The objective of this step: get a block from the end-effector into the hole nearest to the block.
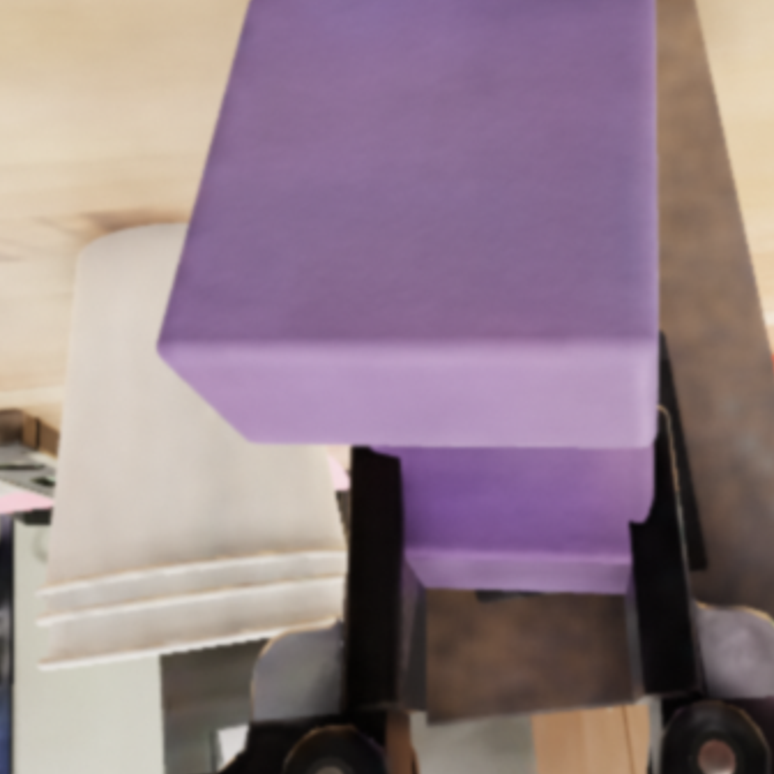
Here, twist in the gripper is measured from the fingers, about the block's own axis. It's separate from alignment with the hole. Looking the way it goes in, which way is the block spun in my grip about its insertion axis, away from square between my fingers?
Clockwise

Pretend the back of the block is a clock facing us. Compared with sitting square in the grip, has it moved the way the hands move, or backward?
It has moved the way the hands move, 6°.

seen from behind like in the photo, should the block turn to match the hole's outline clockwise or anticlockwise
anticlockwise

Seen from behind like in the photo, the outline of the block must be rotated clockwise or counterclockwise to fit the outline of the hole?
counterclockwise

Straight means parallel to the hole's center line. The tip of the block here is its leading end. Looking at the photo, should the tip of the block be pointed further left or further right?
It should be pointed further right.

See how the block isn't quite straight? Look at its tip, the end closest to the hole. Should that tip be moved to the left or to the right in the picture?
Right

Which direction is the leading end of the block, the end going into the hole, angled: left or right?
left

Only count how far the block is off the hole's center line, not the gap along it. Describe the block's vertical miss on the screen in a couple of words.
Too far down

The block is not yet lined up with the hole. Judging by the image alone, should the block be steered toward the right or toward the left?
Toward the right

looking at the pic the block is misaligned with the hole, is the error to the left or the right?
to the left

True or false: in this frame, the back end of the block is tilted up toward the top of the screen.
True
